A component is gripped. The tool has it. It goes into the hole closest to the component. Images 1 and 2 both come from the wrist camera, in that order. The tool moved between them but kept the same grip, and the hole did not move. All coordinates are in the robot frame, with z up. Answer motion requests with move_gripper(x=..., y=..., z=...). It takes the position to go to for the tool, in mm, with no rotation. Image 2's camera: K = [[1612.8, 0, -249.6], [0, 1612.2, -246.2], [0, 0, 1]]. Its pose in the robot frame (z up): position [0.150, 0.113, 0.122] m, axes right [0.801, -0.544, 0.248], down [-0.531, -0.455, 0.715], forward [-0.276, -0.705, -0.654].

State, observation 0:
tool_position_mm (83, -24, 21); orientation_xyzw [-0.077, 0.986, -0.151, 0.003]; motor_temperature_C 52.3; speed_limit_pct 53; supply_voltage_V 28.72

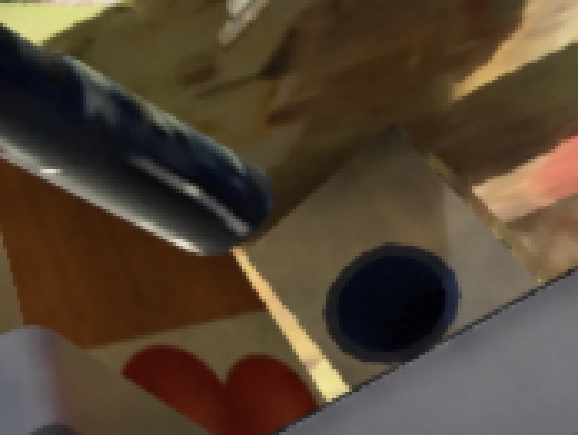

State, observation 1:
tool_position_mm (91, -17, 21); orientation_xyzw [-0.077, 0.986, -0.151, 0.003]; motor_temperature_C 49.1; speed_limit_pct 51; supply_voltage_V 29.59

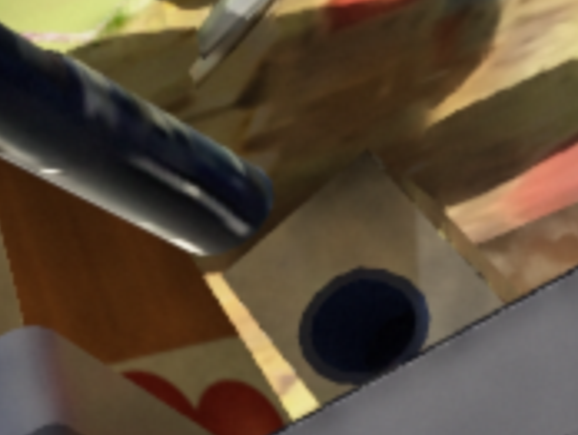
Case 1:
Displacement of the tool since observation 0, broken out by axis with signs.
(8, 7, 0)
